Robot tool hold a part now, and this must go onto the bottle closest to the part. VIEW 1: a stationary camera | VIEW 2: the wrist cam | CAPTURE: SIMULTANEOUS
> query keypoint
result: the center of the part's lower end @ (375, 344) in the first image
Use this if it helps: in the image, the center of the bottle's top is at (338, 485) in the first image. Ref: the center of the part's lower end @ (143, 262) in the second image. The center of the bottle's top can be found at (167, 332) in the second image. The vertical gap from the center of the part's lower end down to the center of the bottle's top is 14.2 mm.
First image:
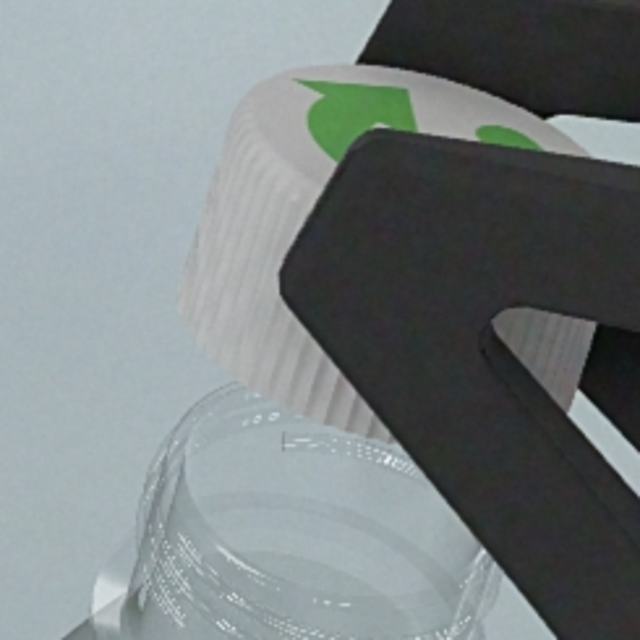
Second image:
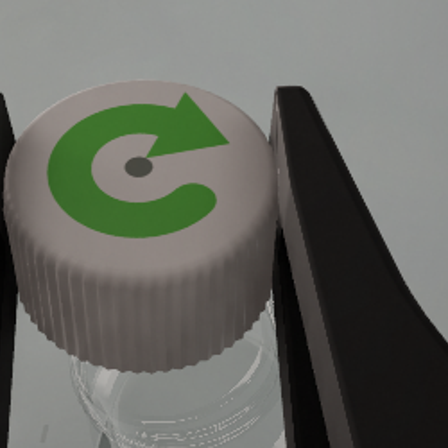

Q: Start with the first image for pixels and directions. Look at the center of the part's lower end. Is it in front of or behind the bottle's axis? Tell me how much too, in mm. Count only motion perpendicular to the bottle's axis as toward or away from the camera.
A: 0.6 mm behind
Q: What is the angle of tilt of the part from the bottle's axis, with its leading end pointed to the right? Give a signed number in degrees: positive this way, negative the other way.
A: 0
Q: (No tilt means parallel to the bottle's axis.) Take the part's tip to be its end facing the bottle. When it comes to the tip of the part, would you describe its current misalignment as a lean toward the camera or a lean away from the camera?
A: Toward
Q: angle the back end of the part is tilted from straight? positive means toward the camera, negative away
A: -14°
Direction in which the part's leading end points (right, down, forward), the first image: [-0.29, 0.89, 0.35]
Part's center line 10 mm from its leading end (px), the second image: (141, 208)
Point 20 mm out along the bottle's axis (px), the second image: (125, 236)
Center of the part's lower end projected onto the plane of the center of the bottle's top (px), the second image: (172, 329)
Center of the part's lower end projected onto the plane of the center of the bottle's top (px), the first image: (334, 479)
